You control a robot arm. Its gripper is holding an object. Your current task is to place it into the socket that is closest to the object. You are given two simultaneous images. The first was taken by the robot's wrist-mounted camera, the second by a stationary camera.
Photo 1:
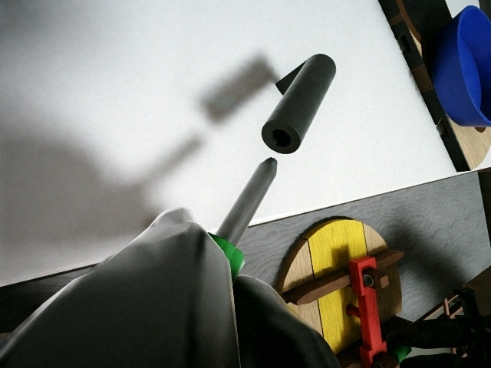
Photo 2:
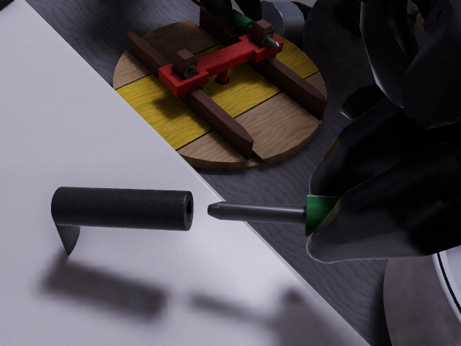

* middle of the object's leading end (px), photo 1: [272, 160]
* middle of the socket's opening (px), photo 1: [280, 138]
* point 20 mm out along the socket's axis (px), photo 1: [258, 176]
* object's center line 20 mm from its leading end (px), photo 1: [249, 200]
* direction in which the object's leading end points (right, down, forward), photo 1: [0.45, -0.71, 0.54]
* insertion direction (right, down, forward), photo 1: [0.44, -0.72, 0.54]
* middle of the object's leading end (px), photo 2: [208, 209]
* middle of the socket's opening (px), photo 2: [189, 211]
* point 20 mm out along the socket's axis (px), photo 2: [239, 213]
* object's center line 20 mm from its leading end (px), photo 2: [258, 212]
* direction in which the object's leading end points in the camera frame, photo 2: [-0.99, -0.04, 0.16]
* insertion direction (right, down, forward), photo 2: [-0.99, -0.03, 0.15]
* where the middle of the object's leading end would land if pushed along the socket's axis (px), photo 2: [192, 209]
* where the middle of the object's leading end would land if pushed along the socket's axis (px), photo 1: [279, 149]
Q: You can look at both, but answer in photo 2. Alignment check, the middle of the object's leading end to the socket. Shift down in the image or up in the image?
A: down
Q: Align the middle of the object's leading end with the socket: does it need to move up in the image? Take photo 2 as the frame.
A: no
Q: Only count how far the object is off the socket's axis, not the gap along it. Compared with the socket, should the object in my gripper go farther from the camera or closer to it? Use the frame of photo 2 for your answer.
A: It should go closer to the camera.
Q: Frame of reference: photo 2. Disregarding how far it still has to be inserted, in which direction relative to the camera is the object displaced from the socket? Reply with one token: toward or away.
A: away
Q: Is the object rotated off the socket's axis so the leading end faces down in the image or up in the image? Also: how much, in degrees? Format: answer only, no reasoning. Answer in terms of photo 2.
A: up, 1°
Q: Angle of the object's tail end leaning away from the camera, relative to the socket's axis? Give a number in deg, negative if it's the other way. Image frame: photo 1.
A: 0
